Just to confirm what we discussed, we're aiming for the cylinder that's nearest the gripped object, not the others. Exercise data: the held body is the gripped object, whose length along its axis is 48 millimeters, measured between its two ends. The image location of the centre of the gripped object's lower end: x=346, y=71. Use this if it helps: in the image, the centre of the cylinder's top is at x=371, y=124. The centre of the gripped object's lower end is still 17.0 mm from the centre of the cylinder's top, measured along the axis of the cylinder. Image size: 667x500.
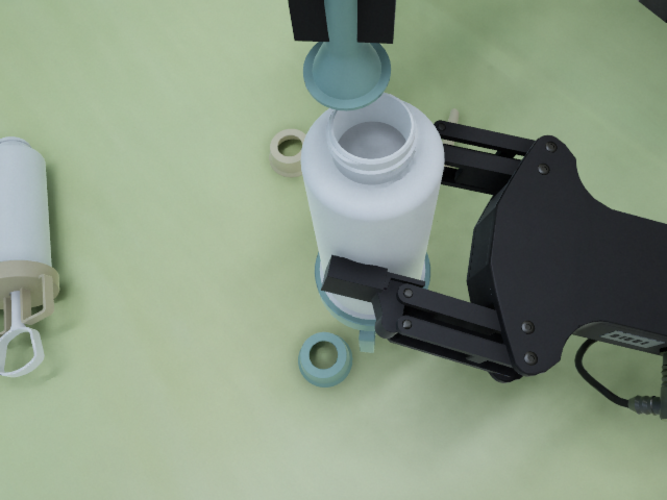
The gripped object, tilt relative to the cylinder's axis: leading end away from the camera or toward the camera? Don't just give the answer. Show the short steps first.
Leading end at x=346, y=71
20 mm back along its center line: x=343, y=18
If it were straight, that would be at x=342, y=11
The difference has a component of 6.8 px toward the camera
At about 3.61 px/mm, that's 6.8 / 3.61 = 1.9 mm
Its upper end leans asin(1.9 / 20) = 5° that way, so its leading end points away from the camera
=> away
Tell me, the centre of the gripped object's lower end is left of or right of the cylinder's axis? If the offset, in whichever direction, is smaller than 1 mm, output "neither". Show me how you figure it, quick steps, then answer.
Leading end at x=346, y=71, cylinder at x=371, y=124
Gap along the axis ≈ 17.0 mm
Pushed straight on, it lands at x=349, y=112
Its miss has a component of 21.5 px left
Scale that way ≈ 3.68 px/mm
Offset = 21.5 / 3.68 = 5.8 mm
=> left
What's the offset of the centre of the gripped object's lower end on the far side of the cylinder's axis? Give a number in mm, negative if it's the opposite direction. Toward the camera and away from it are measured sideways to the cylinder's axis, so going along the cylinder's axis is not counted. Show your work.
Leading end at x=346, y=71, cylinder at x=371, y=124
Gap along the axis ≈ 17.0 mm
Pushed straight on, it lands at x=349, y=112
Its miss has a component of 13.9 px away from the camera
Scale that way ≈ 3.1 px/mm
Offset = 13.9 / 3.1 = 4.5 mm
=> 4.5
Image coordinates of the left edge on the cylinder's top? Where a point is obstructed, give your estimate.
x=328, y=127
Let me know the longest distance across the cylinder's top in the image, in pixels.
88 px
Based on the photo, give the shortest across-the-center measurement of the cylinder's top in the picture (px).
74 px
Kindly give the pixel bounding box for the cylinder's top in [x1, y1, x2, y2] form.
[328, 88, 416, 163]
